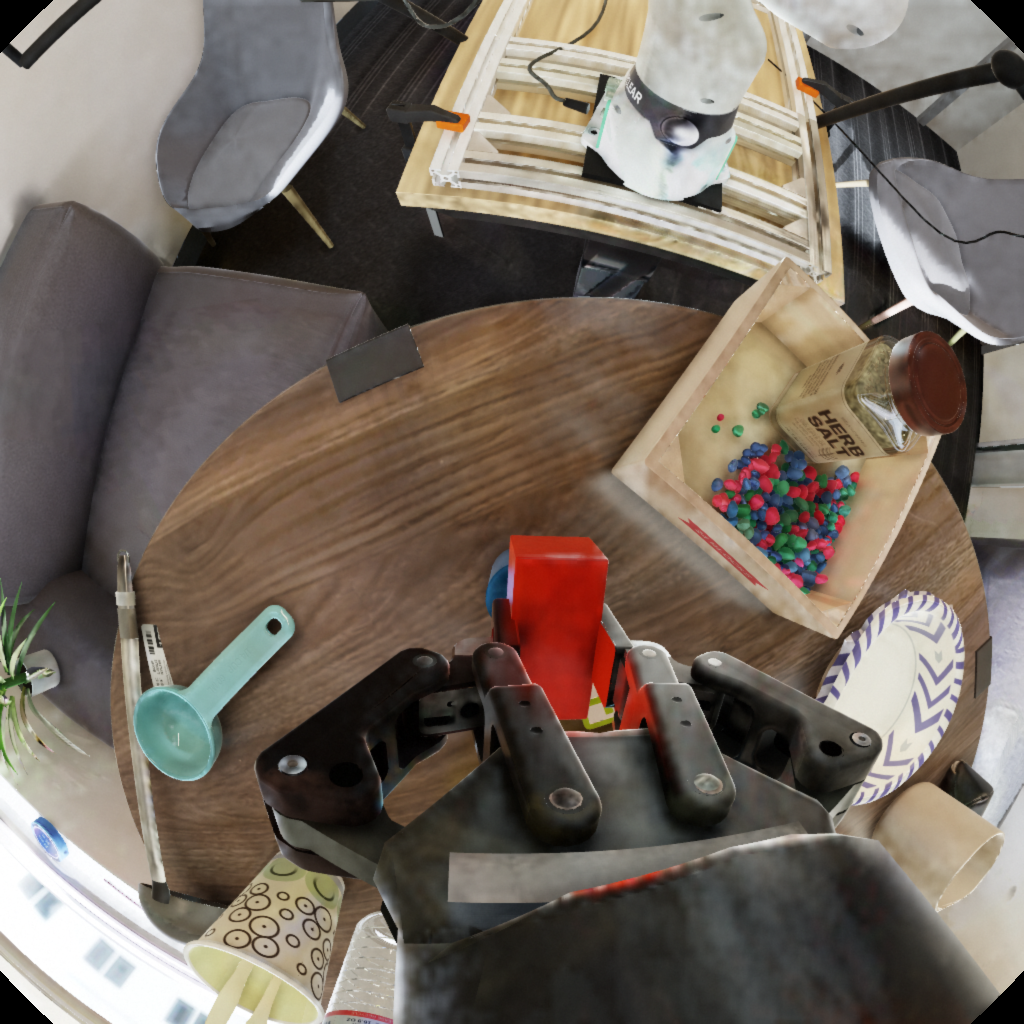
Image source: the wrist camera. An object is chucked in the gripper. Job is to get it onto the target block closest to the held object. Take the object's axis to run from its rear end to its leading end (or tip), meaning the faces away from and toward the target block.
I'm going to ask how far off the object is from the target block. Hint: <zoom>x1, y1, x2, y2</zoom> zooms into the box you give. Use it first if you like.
<zoom>420, 510, 650, 740</zoom>
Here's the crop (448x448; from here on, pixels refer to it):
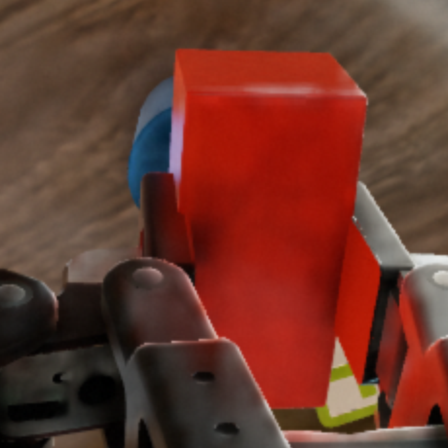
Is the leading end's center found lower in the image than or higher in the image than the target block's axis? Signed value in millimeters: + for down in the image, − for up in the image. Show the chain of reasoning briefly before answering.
Leading end at (241, 197), target block at (199, 173)
Gap along the axis ≈ 6.7 mm
Pushed straight on, it lands at (239, 189)
Its miss has a component of 17.0 px down in the image
Scale that way ≈ 4.79 px/mm
Offset = 17.0 / 4.79 = 3.5 mm
Answer: 3.5
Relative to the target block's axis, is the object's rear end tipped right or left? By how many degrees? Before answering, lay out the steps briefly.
Leading end at (241, 197)
20 mm back along its center line: (257, 242)
If it were straight, that would be at (250, 224)
The difference has a component of 7.7 px right
At about 5.68 px/mm, that's 7.7 / 5.68 = 1.4 mm
Its rear end leans asin(1.4 / 20) = 4° that way, so its leading end points left
Answer: 4° right
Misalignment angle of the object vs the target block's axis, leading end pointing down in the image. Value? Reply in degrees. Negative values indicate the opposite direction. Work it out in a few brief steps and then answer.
Leading end at (241, 197)
20 mm back along its center line: (257, 242)
If it were straight, that would be at (250, 224)
The difference has a component of 17.9 px down in the image
At about 5.43 px/mm, that's 17.9 / 5.43 = 3.3 mm
Its rear end leans asin(3.3 / 20) = 9° that way, so its leading end points up in the image
Answer: -9
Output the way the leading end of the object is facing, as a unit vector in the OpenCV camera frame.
[-0.07, -0.20, 0.98]
